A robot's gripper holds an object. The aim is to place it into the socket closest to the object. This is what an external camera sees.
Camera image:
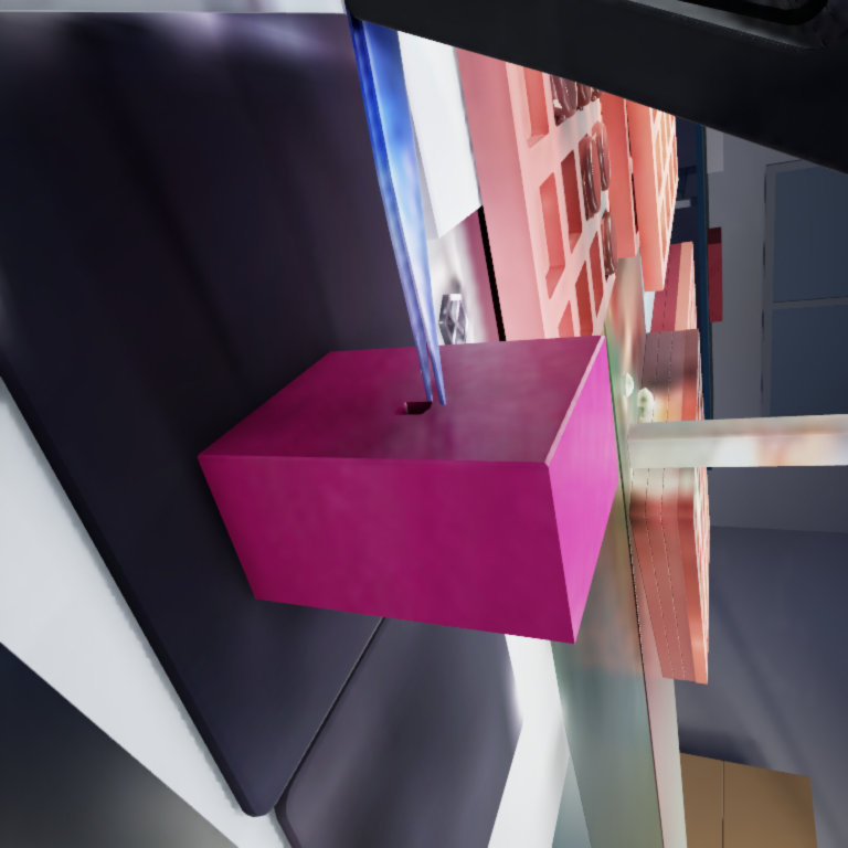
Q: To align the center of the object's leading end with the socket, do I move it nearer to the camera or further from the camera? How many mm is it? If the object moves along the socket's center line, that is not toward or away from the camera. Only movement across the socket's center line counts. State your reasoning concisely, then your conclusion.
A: Leading end at (436, 402), socket at (414, 408)
Gap along the axis ≈ 1.2 mm
Pushed straight in, it lands at (437, 407)
Its miss has a component of 4.6 px nearer to the camera
Scale that way ≈ 1.9 px/mm
Offset = 4.6 / 1.9 = 2.4 mm
So: 2.4 mm further
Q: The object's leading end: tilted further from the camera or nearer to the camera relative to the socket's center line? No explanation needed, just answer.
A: Further
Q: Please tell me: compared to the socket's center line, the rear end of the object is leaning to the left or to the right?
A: Right
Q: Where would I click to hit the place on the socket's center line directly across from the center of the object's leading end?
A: (412, 403)
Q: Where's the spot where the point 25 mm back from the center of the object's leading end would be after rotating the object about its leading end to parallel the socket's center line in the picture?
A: (410, 286)
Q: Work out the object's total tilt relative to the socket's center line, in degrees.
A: 11
